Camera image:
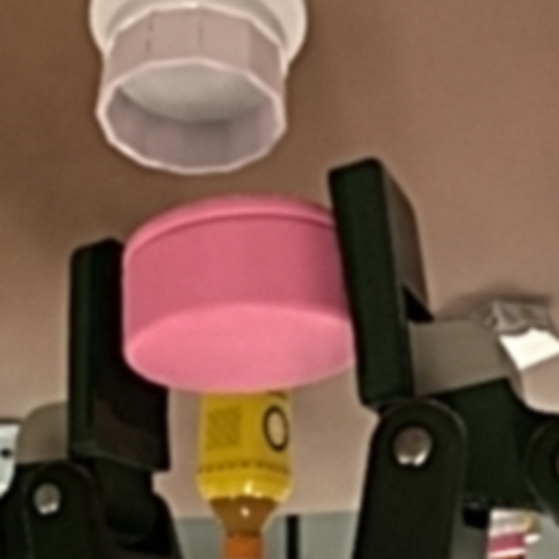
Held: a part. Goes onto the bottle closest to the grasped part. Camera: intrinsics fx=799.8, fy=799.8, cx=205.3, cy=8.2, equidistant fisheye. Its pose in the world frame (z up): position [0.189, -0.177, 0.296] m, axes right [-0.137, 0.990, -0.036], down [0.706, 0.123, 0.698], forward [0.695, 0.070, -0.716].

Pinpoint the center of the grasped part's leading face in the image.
[242, 253]
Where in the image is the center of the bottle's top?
[191, 120]
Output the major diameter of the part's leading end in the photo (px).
236 px
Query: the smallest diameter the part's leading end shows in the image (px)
108 px
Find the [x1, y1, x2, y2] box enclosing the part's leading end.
[123, 191, 358, 300]
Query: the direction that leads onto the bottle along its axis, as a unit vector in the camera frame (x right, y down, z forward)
[0.04, -0.70, 0.72]
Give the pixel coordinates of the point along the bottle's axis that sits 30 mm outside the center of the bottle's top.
[182, 270]
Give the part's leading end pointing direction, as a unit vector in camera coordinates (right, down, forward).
[-0.04, -0.70, 0.71]
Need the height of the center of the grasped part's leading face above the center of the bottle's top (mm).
23 mm
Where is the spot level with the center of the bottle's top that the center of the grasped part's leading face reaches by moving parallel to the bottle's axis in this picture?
[243, 144]
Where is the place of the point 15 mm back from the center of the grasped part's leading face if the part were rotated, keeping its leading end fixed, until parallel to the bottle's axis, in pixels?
[240, 334]
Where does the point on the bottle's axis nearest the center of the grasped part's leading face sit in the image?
[184, 231]
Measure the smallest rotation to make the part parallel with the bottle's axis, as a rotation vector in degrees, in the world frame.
[4, 0, 0]
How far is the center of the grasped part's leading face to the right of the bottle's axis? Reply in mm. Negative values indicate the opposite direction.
10
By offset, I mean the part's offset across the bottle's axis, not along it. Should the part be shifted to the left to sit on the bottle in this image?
Yes
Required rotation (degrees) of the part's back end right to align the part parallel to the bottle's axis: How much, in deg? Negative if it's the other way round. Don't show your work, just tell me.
-4
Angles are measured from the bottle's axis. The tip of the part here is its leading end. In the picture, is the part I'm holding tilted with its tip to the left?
Yes
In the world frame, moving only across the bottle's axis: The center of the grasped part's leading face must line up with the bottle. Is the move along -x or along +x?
-x
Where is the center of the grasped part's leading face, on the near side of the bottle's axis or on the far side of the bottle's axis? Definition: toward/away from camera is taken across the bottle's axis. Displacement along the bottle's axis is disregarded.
far side
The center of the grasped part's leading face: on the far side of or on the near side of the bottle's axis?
far side
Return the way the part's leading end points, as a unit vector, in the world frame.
[0.00, -0.07, -1.00]
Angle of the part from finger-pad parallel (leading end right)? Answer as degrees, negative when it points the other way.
0
